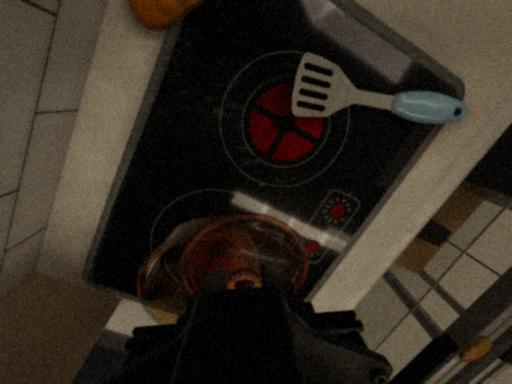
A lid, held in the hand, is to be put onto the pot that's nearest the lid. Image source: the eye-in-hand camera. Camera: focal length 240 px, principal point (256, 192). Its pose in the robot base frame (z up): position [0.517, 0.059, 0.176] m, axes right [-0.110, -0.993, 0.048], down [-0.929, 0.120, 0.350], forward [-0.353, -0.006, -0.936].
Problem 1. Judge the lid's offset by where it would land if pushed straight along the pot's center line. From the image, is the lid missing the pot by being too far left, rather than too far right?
No
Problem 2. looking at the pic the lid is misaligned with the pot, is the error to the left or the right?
to the right
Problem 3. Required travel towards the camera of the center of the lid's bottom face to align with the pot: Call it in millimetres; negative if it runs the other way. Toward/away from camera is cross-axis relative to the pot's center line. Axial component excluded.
-26.6
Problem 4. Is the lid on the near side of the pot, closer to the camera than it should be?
Yes
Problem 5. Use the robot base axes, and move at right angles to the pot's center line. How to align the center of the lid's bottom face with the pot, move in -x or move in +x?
-x
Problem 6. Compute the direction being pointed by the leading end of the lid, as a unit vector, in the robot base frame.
[0.06, 0.00, -1.00]
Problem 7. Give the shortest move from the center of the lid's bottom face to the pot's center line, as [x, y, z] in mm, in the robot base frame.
[-19.2, 32.4, 0.0]
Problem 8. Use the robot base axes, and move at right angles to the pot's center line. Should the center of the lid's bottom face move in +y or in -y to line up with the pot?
+y
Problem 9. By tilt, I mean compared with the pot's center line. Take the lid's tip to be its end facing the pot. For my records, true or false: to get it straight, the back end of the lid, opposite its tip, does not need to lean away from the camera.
True
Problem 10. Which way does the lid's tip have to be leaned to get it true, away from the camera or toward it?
Away
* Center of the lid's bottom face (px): (245, 267)
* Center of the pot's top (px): (202, 290)
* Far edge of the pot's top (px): (198, 335)
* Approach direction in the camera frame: [-0.05, -0.35, 0.94]
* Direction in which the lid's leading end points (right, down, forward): [-0.06, -0.40, 0.91]
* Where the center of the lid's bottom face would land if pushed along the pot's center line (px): (245, 262)
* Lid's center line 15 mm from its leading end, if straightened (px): (245, 284)
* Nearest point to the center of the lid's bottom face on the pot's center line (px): (201, 296)
